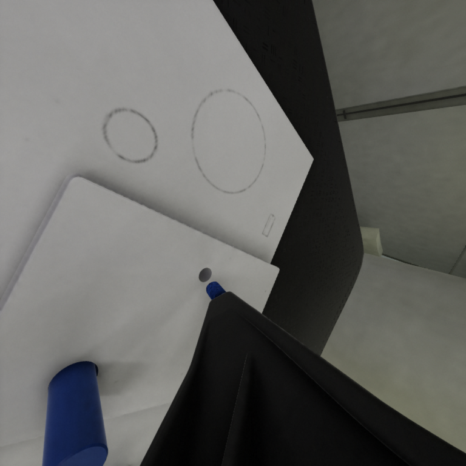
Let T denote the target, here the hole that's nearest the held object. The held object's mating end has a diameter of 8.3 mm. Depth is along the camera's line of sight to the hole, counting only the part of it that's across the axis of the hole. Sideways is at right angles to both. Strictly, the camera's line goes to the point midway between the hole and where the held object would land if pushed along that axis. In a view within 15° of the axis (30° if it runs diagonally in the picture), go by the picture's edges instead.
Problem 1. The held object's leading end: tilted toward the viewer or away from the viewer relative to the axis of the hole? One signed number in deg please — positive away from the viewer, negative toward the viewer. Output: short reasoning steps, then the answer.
Leading end at [212, 288]
10 mm back along its center line: [218, 295]
If it were straight, that would be at [223, 296]
The difference has a component of 3.5 px toward the viewer
At about 1.31 px/mm, that's 3.5 / 1.31 = 2.7 mm
Its back end leans asin(2.7 / 10) = 16° that way, so its leading end points away from the viewer
=> 16
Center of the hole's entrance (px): [205, 275]
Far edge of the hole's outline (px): [209, 278]
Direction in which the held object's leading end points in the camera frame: [-0.40, -0.14, 0.91]
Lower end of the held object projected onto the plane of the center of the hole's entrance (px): [202, 280]
